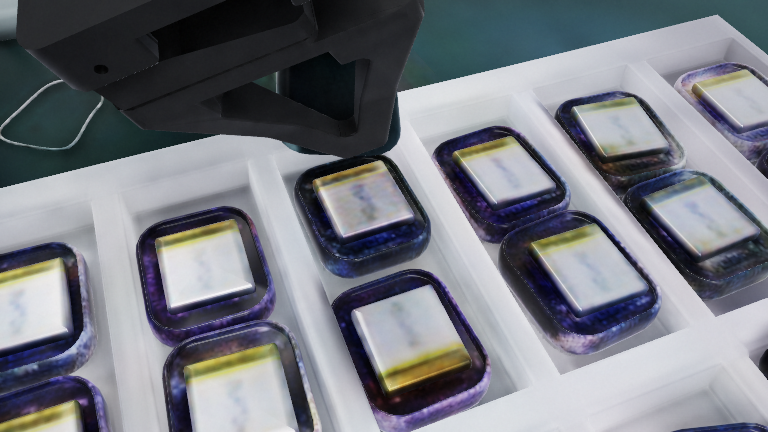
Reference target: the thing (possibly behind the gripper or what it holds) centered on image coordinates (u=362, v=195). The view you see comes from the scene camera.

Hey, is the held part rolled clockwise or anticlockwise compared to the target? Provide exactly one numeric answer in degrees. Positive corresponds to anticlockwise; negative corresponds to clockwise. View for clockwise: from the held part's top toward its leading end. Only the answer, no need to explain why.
-18
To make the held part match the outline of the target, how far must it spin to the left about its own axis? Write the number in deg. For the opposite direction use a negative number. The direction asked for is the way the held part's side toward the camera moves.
-18
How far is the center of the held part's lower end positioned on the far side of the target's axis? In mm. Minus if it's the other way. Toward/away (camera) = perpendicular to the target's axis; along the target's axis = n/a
+13.5
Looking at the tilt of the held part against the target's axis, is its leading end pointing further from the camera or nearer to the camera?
further
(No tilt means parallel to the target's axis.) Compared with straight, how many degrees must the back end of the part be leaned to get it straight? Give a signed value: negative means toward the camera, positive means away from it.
+12°
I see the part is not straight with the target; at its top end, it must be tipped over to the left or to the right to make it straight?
It must be tipped to the left.
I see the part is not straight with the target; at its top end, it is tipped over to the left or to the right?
It is tipped to the right.
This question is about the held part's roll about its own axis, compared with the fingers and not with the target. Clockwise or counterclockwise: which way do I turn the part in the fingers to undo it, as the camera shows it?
counterclockwise
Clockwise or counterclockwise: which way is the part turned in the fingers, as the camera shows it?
clockwise
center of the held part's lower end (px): [337, 95]
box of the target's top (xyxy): [310, 157, 416, 237]
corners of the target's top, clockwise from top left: [310, 178], [382, 157], [416, 213], [340, 237]
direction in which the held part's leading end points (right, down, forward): [-0.12, 0.50, 0.86]
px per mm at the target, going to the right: 2.9
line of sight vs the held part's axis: 40°
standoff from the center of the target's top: 32.2 mm
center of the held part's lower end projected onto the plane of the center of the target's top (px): [341, 168]
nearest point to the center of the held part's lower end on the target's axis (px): [360, 122]
